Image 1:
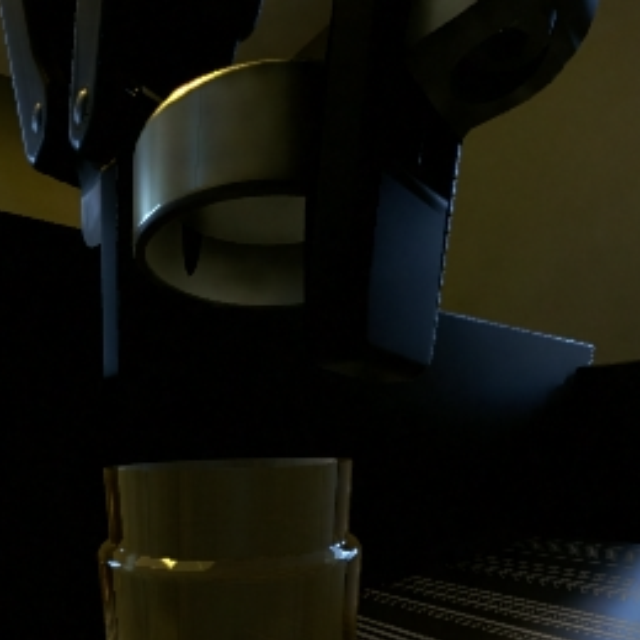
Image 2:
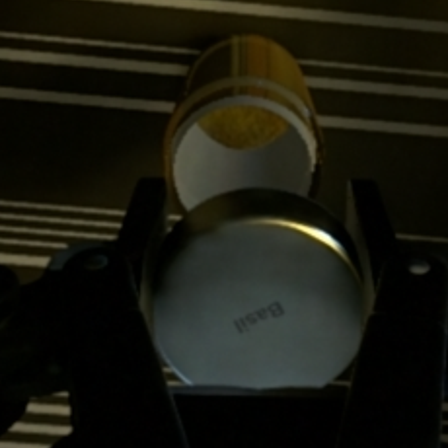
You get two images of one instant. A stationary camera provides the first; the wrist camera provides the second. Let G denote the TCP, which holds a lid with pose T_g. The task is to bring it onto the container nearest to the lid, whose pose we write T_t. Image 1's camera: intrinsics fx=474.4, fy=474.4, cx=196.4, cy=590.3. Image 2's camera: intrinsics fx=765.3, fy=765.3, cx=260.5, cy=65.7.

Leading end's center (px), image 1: [268, 266]
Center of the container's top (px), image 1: [227, 532]
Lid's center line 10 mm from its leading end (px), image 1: [272, 195]
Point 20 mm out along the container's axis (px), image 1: [225, 405]
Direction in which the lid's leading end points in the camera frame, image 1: [-0.04, 0.97, 0.23]
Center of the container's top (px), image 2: [243, 157]
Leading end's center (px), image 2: [257, 279]
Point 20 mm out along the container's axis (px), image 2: [242, 183]
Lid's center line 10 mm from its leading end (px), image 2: [258, 307]
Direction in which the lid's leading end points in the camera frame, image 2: [-0.02, -0.30, 0.95]
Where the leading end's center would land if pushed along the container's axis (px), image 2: [255, 205]
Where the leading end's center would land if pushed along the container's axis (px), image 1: [265, 520]
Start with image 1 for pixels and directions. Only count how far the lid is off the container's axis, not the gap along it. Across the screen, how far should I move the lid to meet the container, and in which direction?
7 mm to the left
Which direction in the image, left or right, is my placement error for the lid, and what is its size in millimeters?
Right, 7 mm
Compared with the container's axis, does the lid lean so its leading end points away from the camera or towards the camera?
Towards
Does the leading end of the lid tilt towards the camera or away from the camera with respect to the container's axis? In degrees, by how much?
Towards, 4°
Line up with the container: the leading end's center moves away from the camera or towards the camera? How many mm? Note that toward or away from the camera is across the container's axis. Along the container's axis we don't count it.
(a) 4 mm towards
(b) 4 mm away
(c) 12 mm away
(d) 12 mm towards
d
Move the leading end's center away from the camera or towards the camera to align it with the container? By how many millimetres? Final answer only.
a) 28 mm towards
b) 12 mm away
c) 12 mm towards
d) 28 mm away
c
